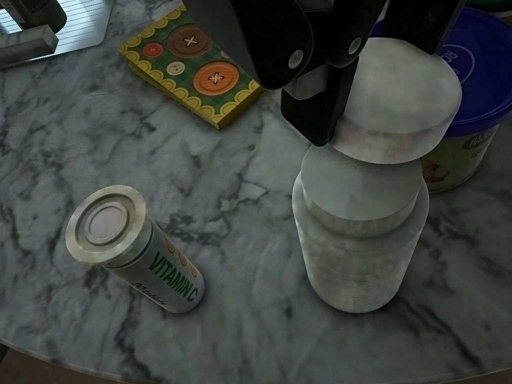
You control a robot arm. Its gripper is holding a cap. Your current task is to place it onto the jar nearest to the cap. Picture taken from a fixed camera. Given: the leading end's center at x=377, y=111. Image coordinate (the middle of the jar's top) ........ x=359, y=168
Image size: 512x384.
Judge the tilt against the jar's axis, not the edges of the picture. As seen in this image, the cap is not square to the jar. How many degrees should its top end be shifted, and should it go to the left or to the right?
9.2 degrees, to the left

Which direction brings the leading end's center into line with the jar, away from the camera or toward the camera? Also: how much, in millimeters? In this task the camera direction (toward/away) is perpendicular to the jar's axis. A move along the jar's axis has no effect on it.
toward, 20.1 mm

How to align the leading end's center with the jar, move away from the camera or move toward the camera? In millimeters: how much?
toward, 20.1 mm
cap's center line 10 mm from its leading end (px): x=384, y=89
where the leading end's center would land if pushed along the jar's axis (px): x=375, y=125
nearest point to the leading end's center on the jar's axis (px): x=360, y=155
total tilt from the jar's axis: 9.5°
